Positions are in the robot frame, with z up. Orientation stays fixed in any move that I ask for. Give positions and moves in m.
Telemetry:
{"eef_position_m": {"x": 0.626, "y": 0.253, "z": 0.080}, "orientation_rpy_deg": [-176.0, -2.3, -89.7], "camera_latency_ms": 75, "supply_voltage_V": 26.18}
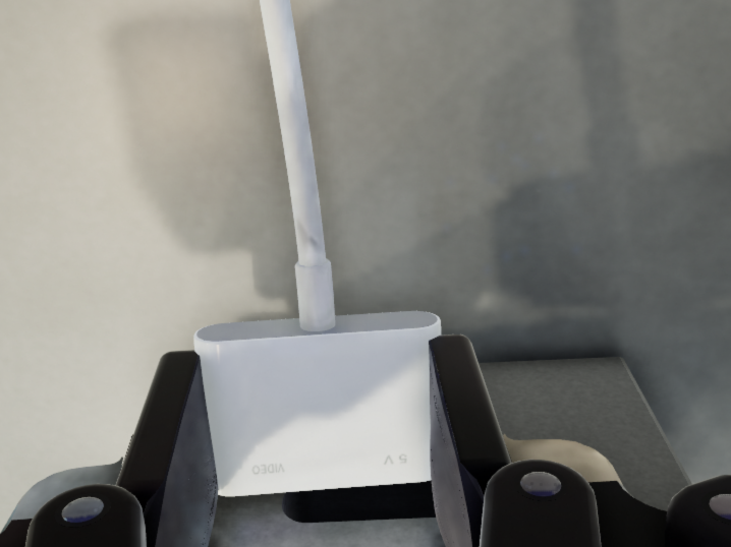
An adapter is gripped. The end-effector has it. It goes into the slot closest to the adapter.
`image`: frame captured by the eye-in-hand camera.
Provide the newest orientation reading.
[-176.0, -2.3, -89.7]
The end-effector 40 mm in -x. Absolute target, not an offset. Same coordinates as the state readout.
{"x": 0.586, "y": 0.253, "z": 0.080}
